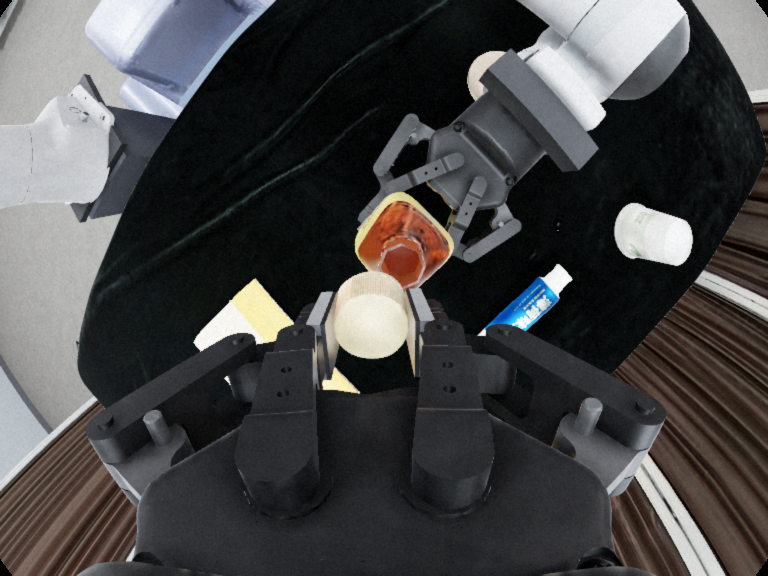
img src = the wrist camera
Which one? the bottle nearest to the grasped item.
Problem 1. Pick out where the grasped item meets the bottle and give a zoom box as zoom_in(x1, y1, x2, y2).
zoom_in(310, 200, 450, 340)
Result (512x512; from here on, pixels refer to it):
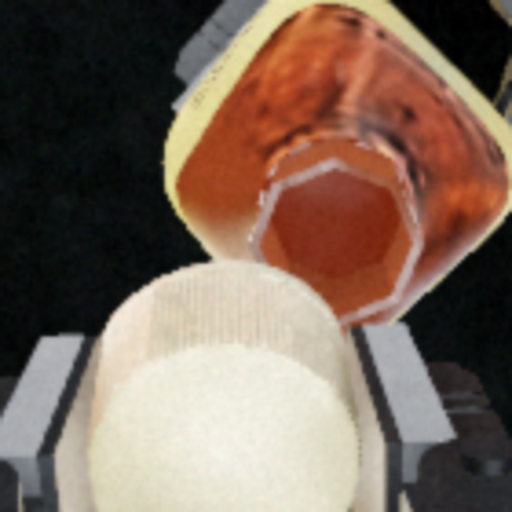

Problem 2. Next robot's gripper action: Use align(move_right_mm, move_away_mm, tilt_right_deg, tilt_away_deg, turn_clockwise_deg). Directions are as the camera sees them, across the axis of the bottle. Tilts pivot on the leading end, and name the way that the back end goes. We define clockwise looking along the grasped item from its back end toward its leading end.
align(11.9, -13.0, -6, -4, 0)

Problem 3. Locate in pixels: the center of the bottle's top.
(335, 243)

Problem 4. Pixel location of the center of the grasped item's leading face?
(223, 371)

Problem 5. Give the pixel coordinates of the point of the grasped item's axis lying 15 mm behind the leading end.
(222, 425)

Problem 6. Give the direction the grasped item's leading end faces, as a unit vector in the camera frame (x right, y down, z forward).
[-0.03, -0.38, 0.93]

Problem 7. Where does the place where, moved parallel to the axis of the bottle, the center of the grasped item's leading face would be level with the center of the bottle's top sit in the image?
(238, 317)

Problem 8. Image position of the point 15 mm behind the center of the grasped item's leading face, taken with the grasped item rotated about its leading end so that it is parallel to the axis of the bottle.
(211, 415)
